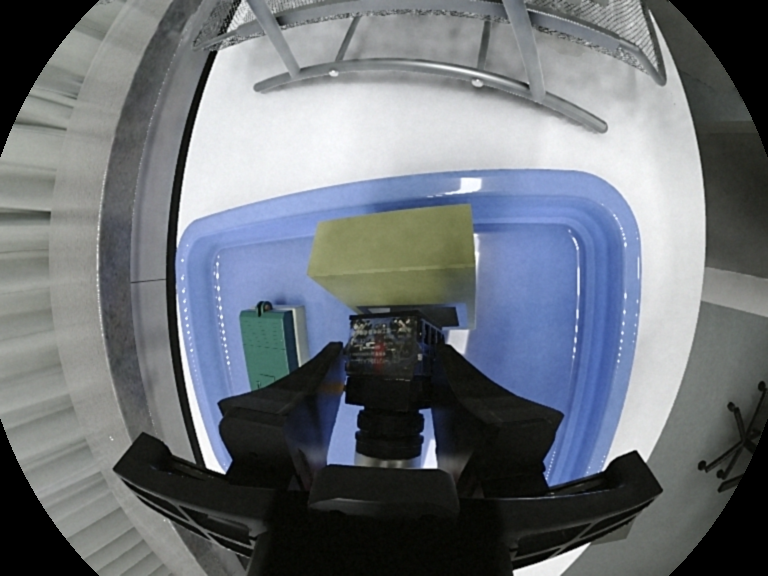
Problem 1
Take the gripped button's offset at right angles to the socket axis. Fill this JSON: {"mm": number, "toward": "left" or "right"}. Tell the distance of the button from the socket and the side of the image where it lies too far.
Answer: {"mm": 9.0, "toward": "left"}
